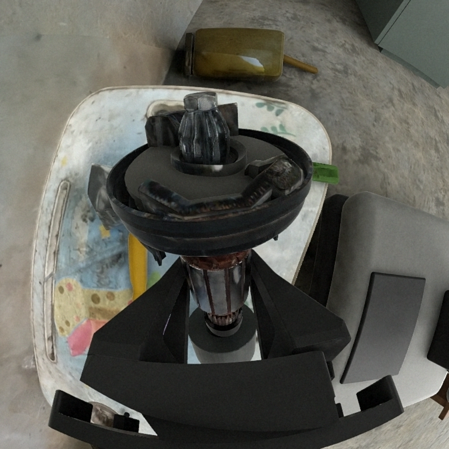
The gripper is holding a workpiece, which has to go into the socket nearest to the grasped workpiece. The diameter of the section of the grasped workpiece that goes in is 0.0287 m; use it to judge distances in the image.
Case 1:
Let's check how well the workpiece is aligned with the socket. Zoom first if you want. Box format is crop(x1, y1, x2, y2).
crop(140, 230, 310, 400)
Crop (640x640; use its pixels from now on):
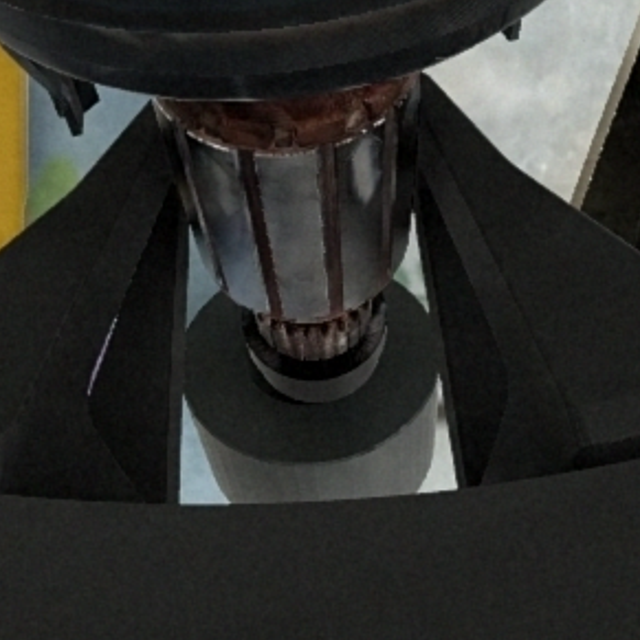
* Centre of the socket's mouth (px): (308, 352)
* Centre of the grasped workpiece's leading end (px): (318, 348)
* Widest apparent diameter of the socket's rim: 129 px
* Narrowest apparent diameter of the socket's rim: 101 px
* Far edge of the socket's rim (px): (302, 303)
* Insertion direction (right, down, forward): [0.07, 0.87, 0.48]
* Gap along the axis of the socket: 0.0124 m
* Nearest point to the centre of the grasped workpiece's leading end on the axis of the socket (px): (303, 320)
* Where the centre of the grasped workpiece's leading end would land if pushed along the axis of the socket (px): (321, 378)
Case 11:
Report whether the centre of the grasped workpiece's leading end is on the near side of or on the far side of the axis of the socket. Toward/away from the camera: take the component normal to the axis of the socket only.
Near side
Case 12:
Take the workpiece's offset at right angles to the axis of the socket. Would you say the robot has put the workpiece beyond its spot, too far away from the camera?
No
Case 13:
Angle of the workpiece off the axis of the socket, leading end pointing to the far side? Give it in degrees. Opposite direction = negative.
+12
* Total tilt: 12°
